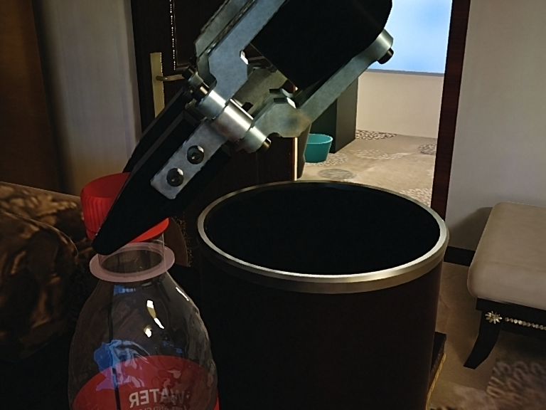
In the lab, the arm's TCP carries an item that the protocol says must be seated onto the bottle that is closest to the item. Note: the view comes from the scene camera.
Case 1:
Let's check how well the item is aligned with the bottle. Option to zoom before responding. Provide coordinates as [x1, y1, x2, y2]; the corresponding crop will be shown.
[70, 160, 210, 300]
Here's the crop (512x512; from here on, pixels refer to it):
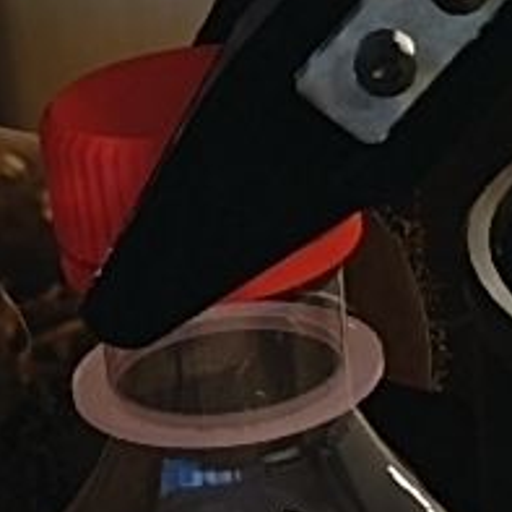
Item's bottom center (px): (214, 245)
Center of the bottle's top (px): (229, 361)
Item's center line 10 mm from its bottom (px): (200, 156)
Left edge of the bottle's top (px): (70, 380)
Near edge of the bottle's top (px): (236, 432)
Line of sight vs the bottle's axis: 64 degrees
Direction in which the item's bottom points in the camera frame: [0.06, 0.92, 0.38]
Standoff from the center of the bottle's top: 13 mm
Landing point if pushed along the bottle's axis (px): (226, 360)

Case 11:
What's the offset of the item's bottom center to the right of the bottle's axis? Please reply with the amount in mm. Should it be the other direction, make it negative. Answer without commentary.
0

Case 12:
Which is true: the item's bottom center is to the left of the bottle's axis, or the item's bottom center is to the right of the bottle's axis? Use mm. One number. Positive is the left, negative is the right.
0

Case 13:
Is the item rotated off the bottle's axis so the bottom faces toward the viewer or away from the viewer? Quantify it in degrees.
0 degrees

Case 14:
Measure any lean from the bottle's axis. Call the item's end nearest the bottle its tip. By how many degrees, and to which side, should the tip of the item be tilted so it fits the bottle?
3° to the left

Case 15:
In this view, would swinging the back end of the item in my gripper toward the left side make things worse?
Yes
